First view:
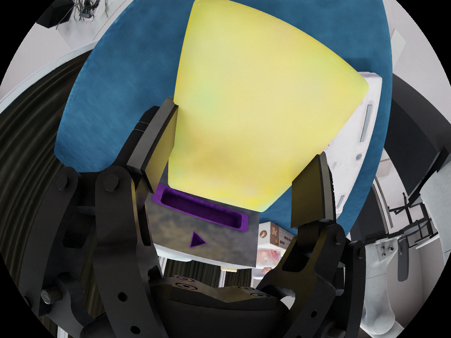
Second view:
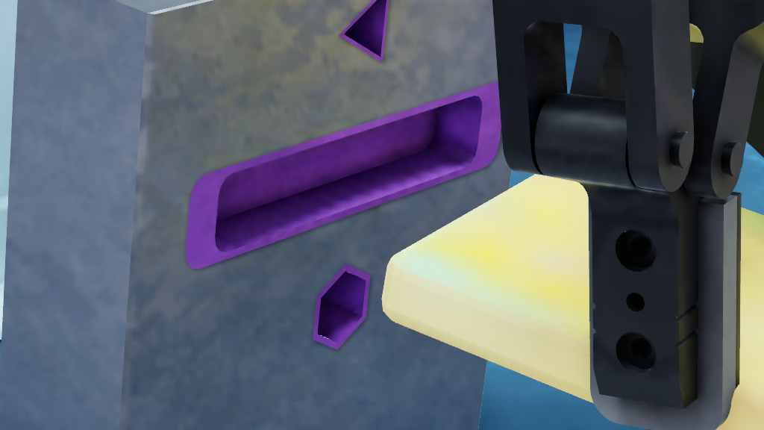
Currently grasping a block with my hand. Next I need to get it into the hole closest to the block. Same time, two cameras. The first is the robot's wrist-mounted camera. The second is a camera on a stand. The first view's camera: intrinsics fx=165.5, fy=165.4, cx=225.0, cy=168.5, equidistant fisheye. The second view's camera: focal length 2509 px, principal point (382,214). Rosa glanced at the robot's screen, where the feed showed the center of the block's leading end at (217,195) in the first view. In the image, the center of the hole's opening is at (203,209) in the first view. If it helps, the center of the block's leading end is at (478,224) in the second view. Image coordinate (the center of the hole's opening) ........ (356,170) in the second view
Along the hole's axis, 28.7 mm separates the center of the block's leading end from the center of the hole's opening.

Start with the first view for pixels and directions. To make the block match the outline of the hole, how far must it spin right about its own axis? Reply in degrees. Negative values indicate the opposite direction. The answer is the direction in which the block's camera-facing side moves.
0
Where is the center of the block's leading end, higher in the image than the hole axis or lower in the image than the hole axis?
Higher
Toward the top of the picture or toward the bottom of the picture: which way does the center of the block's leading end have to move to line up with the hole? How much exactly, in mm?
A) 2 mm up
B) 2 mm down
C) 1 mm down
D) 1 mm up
C
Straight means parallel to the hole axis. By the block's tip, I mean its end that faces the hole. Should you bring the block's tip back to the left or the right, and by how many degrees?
The left, 8°
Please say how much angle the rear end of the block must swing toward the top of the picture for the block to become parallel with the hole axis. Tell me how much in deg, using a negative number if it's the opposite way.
-5
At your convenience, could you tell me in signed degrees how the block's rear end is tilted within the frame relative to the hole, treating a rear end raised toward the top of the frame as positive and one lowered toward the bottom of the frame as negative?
+5°
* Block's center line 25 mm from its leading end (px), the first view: (228,174)
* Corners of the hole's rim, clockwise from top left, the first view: (165,186), (242,214), (240,229), (159,202)
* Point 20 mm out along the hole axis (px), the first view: (212,200)
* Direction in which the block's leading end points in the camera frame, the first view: [-0.29, 0.62, 0.73]
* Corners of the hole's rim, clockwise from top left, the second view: (219,176), (484,92), (475,164), (213,256)
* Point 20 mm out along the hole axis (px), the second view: (442,204)
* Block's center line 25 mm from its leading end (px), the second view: (605,273)
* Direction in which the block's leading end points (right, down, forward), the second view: [-0.84, -0.33, 0.42]
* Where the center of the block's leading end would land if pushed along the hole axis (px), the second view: (353,174)
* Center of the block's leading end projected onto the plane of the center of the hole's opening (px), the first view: (204,209)
